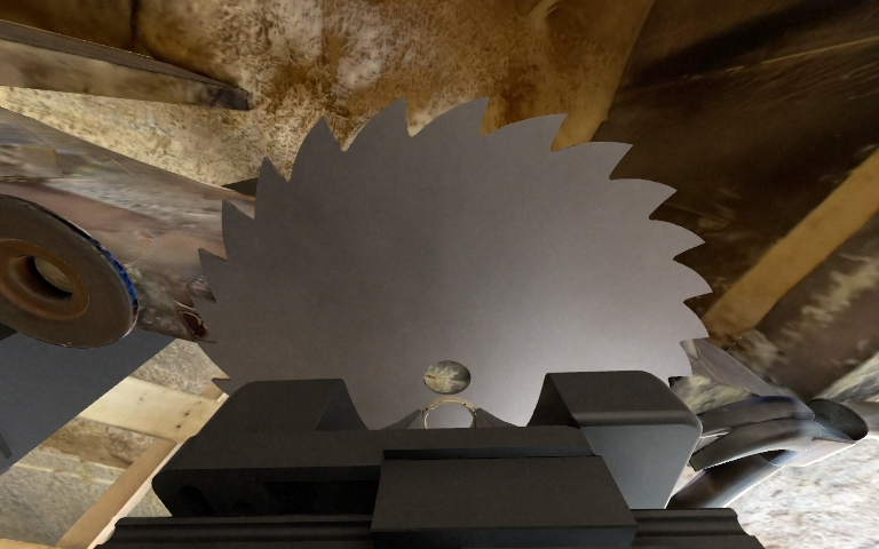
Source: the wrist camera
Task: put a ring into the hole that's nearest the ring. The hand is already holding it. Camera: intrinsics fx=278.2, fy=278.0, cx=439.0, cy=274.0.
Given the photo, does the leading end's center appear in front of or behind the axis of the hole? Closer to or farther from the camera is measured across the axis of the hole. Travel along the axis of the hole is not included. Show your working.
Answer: Leading end at [449, 417], hole at [447, 378]
Gap along the axis ≈ 29.4 mm
Pushed straight in, it lands at [448, 375]
Its miss has a component of 3.1 px toward the viewer
Scale that way ≈ 1.14 px/mm
Offset = 3.1 / 1.14 = 2.7 mm
Answer: In front
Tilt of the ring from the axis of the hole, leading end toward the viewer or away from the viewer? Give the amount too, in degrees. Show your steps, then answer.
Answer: Leading end at [449, 417]
10 mm back along its center line: [449, 434]
If it were straight, that would be at [449, 435]
The difference has a component of 1.4 px toward the viewer
At about 1.24 px/mm, that's 1.4 / 1.24 = 1.1 mm
Its tail end leans asin(1.1 / 10) = 6° that way, so its leading end points away from the viewer
Answer: 6° away
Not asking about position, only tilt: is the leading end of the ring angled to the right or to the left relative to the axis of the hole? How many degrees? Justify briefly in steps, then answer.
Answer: Leading end at [449, 417]
10 mm back along its center line: [449, 434]
If it were straight, that would be at [449, 435]
The difference has a component of 0.0 px to the right
At about 1.97 px/mm, that's 0.0 / 1.97 = 0.0 mm
Its tail end leans asin(0.0 / 10) = 0° that way
Answer: 0°
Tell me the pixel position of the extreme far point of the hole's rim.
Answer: [447, 395]
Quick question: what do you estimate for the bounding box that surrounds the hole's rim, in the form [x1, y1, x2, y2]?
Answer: [423, 360, 470, 395]
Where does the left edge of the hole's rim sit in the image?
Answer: [423, 378]
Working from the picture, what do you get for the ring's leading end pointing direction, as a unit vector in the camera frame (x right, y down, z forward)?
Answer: [0.01, -0.35, 0.94]
